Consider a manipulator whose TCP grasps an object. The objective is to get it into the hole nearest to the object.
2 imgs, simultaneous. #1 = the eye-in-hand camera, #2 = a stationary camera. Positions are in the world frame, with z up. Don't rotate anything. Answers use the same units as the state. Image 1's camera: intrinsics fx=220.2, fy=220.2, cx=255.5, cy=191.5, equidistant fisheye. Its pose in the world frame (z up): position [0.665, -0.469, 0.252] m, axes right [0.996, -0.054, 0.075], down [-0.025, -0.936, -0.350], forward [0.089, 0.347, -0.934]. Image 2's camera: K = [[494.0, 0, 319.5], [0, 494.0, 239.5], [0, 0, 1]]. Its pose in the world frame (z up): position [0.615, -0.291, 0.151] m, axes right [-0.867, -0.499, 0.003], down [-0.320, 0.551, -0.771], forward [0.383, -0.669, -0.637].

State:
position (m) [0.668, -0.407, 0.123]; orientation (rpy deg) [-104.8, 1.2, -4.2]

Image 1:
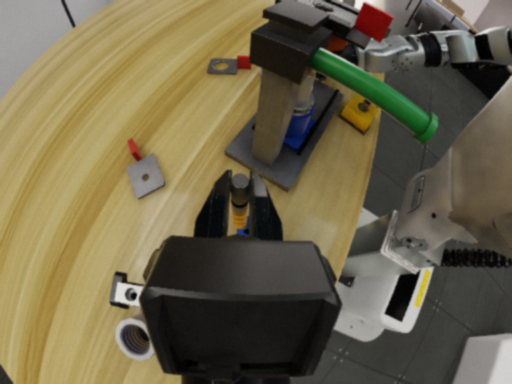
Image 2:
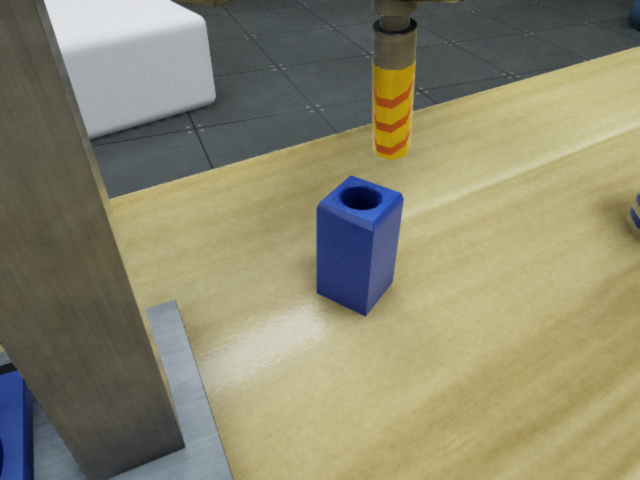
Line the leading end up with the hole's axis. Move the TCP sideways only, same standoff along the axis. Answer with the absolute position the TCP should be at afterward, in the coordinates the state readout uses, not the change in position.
[0.678, -0.407, 0.123]

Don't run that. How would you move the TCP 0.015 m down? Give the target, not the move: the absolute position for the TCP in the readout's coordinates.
[0.668, -0.407, 0.108]
